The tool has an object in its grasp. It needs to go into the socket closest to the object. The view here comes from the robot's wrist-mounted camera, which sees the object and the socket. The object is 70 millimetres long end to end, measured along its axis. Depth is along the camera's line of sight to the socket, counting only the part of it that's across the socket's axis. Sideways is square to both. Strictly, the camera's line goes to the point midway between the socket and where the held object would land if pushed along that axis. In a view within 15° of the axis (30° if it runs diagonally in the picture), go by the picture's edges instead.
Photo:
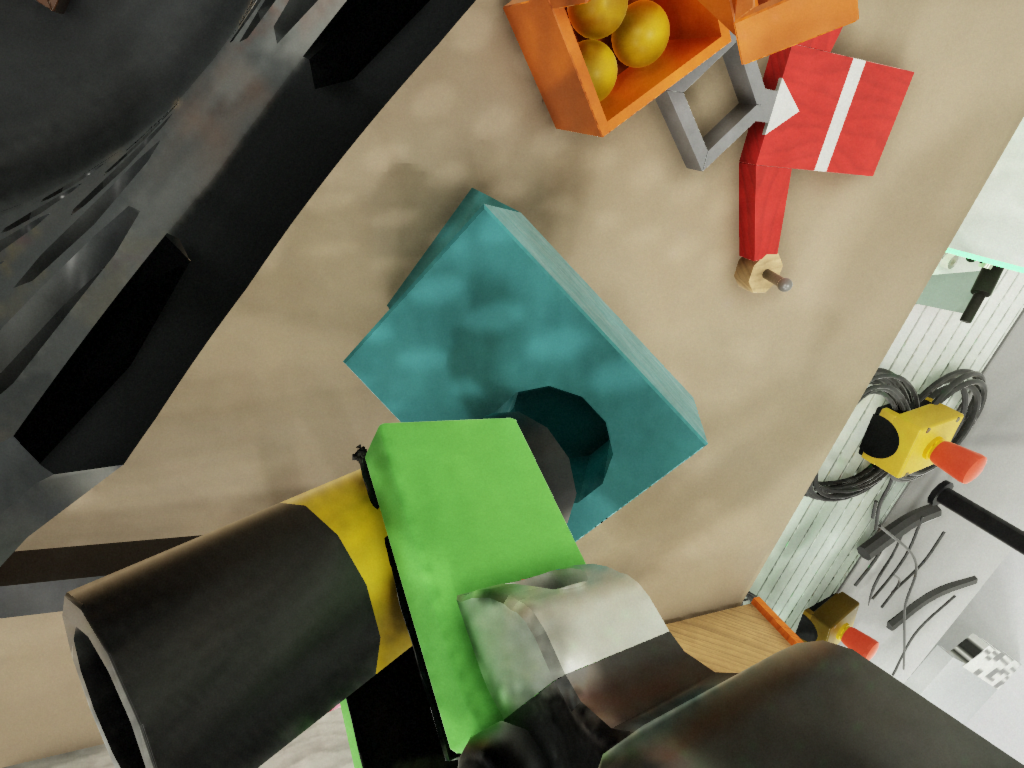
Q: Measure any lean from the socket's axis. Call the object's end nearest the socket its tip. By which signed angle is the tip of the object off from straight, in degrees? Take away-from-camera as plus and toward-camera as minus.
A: -12°

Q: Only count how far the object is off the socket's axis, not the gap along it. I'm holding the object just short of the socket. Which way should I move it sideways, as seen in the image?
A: Right.

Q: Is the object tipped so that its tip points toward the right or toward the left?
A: Its tip points toward the right.

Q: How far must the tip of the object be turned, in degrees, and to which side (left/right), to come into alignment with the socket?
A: 22 degrees, left

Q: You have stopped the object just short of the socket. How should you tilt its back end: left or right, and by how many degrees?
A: Right, 22°

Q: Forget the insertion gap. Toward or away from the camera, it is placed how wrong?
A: Too far away from the camera

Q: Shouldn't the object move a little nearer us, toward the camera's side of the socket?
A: Yes
